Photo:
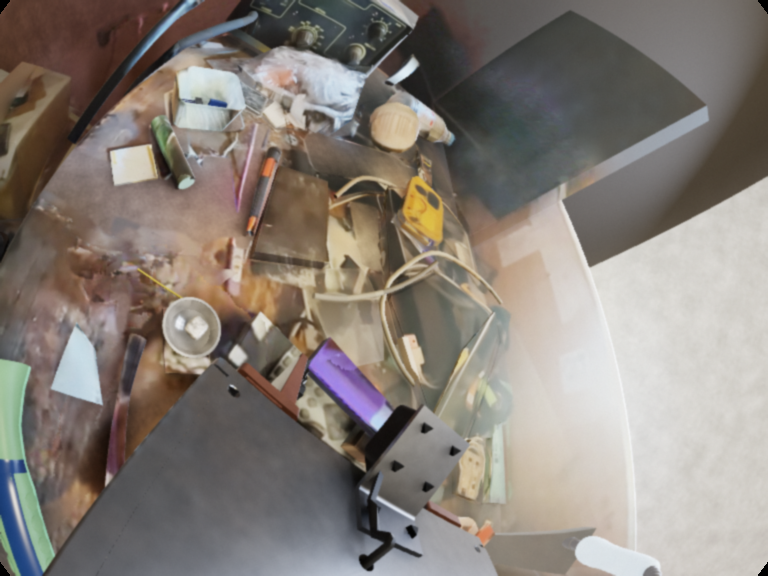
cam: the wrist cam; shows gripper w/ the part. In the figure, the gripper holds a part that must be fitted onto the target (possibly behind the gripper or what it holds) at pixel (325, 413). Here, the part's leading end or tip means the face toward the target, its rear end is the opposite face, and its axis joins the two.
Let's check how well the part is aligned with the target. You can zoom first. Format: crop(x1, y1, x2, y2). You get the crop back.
crop(170, 200, 480, 510)
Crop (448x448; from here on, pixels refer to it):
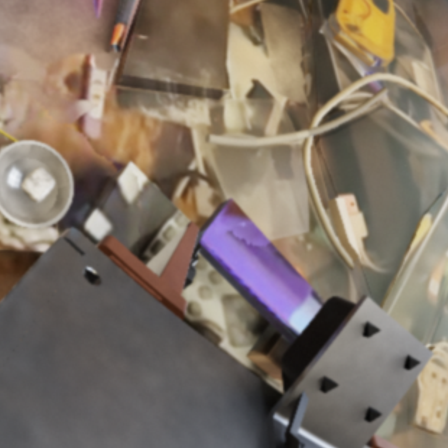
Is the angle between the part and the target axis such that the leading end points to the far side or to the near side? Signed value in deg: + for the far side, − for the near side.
5
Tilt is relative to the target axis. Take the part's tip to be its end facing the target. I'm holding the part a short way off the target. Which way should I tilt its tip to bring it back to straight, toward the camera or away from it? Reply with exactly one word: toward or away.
toward
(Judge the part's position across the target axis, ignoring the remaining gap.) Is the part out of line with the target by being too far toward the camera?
No
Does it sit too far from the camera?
Yes.
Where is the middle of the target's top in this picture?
(224, 309)
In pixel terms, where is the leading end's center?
(259, 279)
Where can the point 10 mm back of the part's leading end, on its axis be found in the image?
(272, 276)
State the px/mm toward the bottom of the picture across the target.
2.2
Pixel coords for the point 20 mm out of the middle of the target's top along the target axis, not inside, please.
(250, 305)
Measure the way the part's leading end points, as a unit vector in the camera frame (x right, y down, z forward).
[-0.62, 0.37, 0.69]
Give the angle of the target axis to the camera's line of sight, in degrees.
34°
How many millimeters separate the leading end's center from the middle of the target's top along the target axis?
24.2 mm
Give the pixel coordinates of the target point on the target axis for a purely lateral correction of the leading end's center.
(256, 304)
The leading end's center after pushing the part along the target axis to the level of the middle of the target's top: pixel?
(227, 286)
